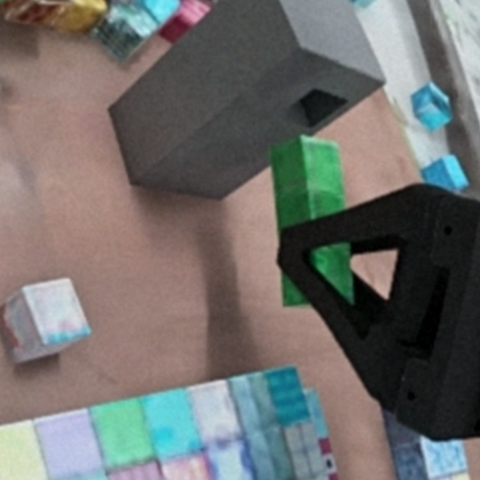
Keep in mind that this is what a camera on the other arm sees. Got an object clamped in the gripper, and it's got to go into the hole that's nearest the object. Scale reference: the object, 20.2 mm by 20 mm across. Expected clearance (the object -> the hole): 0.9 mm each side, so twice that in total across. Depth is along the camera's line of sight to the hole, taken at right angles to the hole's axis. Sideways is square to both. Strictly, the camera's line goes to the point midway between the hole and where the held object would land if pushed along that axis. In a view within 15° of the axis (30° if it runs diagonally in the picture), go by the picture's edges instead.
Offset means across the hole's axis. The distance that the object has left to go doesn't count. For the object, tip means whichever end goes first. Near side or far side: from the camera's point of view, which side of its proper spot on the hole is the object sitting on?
Far side
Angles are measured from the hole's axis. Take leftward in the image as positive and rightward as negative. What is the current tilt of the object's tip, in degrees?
-13°
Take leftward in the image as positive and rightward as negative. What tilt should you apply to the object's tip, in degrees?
13°
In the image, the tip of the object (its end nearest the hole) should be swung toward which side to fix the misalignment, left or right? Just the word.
left
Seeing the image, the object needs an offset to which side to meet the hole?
The right
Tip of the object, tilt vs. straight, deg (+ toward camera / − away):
10°
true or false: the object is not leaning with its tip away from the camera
true
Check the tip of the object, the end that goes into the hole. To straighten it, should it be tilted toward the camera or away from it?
Away from it
